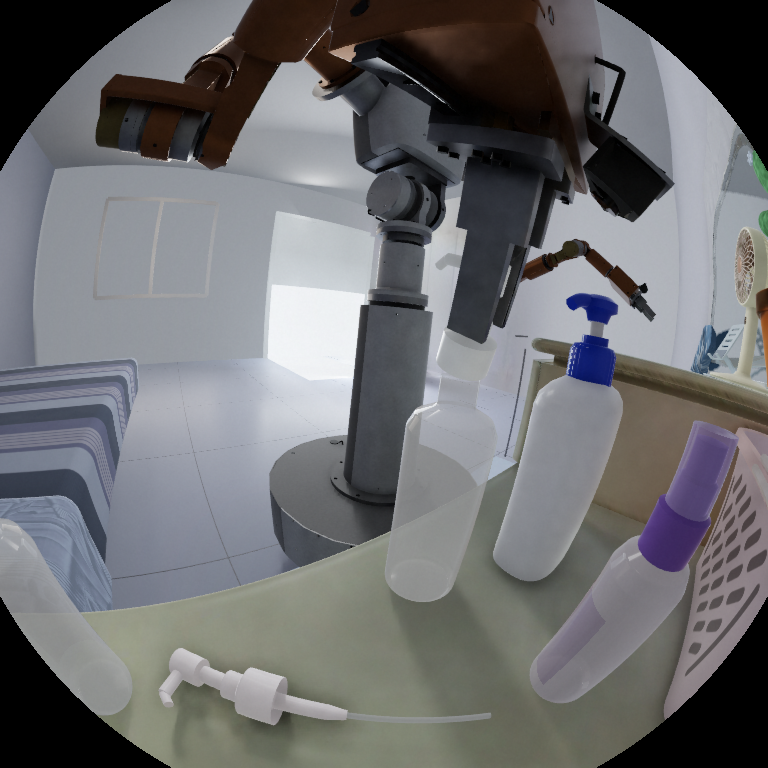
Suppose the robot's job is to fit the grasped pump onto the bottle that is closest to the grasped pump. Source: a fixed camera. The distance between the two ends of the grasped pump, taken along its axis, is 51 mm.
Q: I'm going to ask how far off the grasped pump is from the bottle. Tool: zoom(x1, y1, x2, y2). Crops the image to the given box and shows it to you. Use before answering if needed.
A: zoom(390, 300, 520, 430)
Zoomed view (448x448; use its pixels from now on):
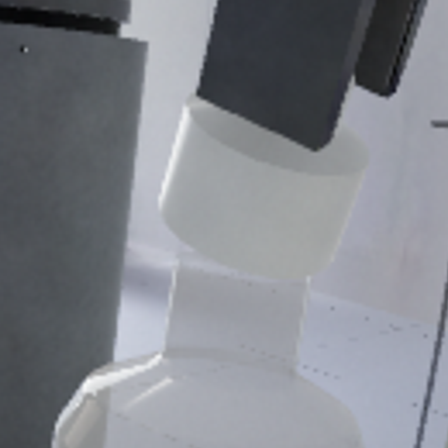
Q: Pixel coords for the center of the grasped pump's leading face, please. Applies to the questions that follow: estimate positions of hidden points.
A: [247, 228]
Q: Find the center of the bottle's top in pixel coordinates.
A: [228, 361]
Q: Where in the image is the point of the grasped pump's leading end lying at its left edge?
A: [158, 204]
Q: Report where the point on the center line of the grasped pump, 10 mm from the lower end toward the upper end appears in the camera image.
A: [266, 162]
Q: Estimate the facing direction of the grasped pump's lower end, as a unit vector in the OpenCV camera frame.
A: [-0.13, 0.83, 0.54]
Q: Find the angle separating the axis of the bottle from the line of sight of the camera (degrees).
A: 75
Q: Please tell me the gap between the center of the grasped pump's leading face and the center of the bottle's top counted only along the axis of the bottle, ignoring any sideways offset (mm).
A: 19
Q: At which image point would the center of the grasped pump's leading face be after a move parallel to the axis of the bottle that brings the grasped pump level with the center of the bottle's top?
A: [226, 360]
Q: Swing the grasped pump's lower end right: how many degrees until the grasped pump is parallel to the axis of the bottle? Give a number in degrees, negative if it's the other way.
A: 7
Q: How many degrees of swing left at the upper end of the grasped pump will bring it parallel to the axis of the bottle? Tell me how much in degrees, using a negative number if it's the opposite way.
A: 7
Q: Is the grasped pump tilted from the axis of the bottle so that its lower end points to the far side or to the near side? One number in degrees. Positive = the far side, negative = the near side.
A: 19
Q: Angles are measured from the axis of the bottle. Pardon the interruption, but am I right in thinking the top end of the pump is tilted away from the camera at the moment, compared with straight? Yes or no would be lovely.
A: No
